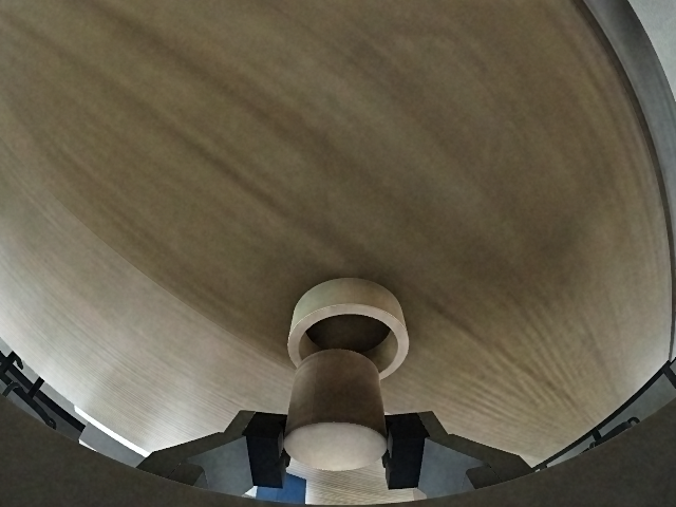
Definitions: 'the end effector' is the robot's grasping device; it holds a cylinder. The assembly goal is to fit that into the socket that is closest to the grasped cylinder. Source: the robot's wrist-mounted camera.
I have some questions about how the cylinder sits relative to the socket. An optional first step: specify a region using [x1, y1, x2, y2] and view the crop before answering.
[270, 280, 480, 490]
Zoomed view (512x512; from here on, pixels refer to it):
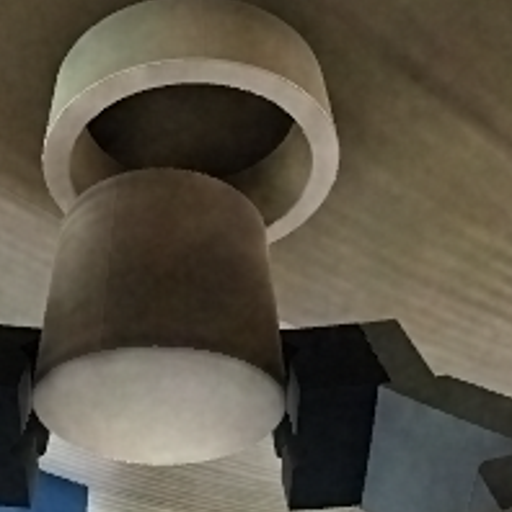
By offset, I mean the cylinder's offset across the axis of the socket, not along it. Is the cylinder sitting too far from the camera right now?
Yes
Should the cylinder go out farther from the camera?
No
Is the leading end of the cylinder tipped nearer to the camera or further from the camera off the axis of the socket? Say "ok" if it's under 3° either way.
Further
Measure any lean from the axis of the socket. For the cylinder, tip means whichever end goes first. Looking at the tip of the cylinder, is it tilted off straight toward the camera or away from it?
Away
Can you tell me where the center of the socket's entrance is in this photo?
[191, 175]
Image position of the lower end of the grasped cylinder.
[163, 241]
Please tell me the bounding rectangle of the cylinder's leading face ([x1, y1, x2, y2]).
[60, 165, 266, 303]
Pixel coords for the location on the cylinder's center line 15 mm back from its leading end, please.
[161, 323]
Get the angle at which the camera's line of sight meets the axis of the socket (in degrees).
47
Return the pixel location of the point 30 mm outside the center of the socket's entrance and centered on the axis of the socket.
[196, 372]
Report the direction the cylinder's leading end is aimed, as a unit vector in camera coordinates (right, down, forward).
[0.01, -0.37, 0.93]
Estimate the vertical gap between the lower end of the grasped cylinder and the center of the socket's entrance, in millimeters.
3
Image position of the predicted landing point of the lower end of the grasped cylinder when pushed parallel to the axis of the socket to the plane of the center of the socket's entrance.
[163, 224]
